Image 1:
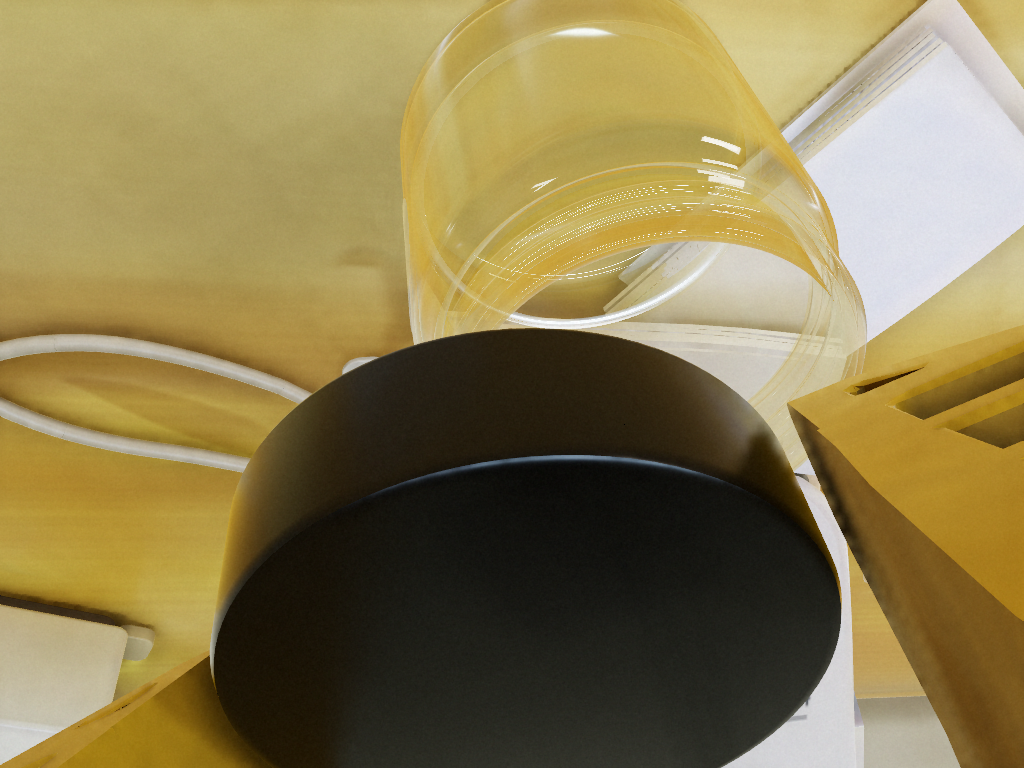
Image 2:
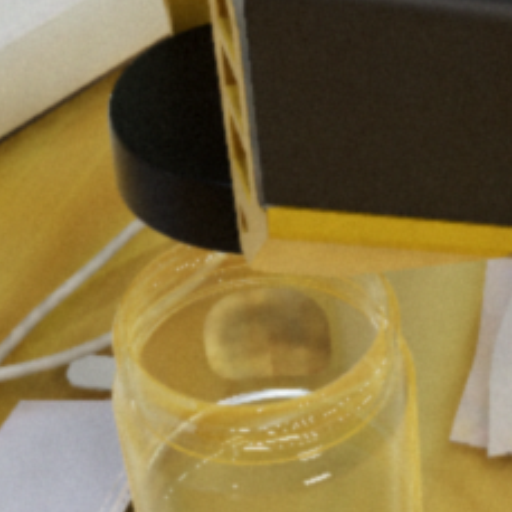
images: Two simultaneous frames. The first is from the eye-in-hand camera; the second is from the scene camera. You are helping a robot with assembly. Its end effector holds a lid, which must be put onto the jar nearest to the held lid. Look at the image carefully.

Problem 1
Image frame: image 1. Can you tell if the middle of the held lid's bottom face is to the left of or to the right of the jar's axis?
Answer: left

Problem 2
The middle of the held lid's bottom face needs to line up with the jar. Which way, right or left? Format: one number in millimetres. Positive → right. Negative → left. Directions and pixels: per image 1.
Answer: 16.1

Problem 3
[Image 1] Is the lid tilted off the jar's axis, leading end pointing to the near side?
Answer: no

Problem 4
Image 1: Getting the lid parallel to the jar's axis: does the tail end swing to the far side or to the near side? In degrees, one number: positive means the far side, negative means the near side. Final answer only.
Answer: 3

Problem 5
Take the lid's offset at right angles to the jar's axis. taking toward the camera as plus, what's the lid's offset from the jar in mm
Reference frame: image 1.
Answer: +4.4 mm

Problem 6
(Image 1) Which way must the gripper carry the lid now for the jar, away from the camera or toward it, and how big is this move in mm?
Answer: Away from the camera, 4.4 mm.
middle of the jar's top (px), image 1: (656, 404)
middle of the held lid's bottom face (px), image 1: (517, 544)
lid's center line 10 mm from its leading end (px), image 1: (530, 640)
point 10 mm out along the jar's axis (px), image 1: (680, 476)
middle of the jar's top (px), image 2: (252, 311)
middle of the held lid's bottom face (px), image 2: (270, 163)
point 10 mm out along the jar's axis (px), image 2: (246, 263)
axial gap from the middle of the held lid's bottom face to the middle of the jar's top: 16.8 mm
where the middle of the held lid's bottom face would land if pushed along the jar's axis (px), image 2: (279, 244)
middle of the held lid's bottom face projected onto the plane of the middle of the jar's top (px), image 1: (496, 411)

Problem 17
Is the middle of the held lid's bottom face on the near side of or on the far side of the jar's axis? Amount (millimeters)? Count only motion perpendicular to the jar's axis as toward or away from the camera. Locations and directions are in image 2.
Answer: far side, 15.7 mm

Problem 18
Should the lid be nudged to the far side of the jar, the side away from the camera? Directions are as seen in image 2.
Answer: No

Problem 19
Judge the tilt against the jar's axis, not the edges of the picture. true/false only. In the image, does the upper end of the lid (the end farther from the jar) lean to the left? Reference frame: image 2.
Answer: false

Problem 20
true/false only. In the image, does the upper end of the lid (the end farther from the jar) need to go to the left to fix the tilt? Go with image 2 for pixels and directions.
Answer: true
